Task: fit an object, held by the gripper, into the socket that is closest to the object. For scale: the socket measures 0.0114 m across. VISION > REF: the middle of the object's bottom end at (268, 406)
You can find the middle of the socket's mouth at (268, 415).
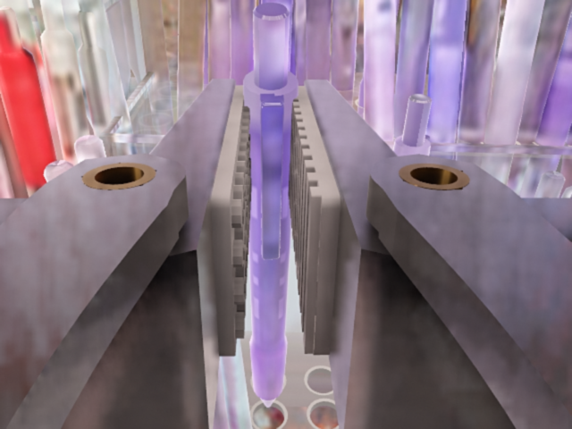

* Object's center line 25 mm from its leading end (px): (268, 372)
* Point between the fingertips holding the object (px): (269, 141)
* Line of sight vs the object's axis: 24°
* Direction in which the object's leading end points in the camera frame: [-0.03, 0.70, 0.71]
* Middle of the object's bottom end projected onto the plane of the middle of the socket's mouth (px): (268, 407)

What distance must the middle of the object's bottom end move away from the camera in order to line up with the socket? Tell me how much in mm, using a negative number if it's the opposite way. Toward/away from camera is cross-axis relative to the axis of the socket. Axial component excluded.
-3.1

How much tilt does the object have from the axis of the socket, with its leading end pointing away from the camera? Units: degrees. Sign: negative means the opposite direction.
11
